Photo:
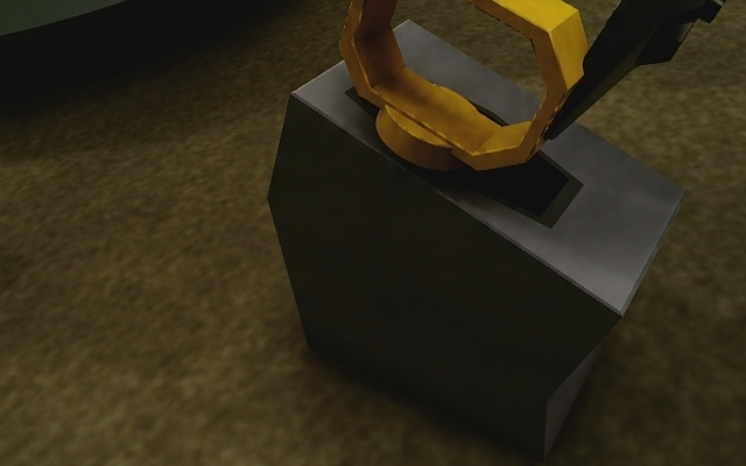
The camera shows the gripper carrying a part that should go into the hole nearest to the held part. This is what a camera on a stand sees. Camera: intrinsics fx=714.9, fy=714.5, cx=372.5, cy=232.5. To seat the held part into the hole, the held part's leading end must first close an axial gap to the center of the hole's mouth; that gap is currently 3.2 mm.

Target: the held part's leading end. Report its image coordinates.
(425, 136)
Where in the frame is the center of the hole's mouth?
(464, 138)
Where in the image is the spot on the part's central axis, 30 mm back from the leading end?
(475, 20)
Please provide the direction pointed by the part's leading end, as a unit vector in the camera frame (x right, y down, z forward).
[-0.29, 0.69, 0.67]
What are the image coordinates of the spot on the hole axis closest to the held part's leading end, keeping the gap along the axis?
(469, 128)
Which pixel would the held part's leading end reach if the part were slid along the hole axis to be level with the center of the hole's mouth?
(421, 146)
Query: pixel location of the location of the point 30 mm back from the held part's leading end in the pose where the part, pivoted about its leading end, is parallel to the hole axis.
(472, 24)
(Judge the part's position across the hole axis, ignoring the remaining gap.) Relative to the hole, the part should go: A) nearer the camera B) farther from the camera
B
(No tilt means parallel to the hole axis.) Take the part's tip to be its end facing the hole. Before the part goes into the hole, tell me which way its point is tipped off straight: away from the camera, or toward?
Toward
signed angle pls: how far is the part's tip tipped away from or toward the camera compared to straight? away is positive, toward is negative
-4°
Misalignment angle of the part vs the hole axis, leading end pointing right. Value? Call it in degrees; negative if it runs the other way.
-1
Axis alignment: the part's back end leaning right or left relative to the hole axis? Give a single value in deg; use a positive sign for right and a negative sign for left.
1
